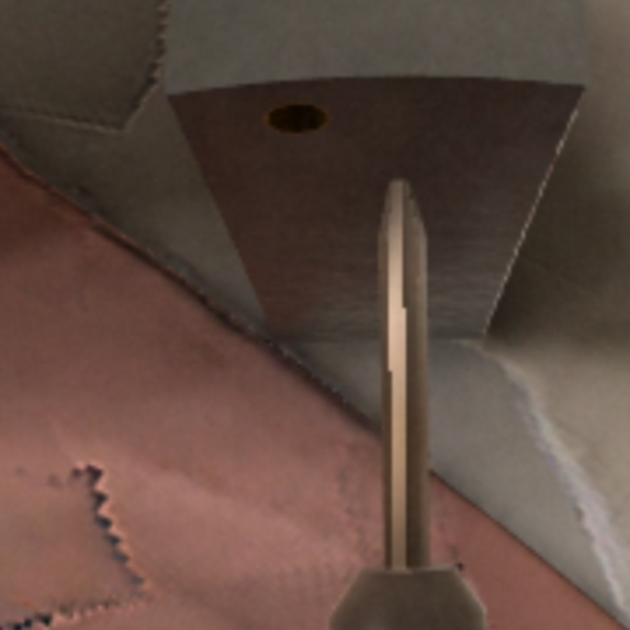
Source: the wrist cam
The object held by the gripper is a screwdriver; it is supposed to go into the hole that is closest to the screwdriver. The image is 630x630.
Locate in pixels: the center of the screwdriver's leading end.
(400, 178)
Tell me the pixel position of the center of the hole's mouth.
(296, 118)
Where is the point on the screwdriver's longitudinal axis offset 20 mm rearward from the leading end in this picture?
(404, 388)
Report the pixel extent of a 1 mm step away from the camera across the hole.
6.1
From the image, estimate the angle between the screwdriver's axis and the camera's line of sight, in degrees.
70
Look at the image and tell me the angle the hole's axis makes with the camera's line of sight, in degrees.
57
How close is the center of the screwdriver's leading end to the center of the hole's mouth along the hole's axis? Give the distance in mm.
2 mm
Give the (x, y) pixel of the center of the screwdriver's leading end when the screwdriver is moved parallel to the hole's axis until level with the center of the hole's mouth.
(400, 158)
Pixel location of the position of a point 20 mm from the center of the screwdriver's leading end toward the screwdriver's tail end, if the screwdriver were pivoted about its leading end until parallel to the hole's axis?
(403, 382)
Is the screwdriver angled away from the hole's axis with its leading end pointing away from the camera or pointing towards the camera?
Towards
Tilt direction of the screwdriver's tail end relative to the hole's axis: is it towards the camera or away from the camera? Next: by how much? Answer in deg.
9° away
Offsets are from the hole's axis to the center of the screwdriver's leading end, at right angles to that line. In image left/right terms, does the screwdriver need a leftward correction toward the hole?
Yes
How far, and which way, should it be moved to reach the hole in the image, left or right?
8 mm left
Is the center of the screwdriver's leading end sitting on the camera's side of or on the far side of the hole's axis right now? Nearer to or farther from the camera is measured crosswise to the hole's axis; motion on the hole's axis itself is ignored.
Far side
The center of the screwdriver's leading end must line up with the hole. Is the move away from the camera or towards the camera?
Towards
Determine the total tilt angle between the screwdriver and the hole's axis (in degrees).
9
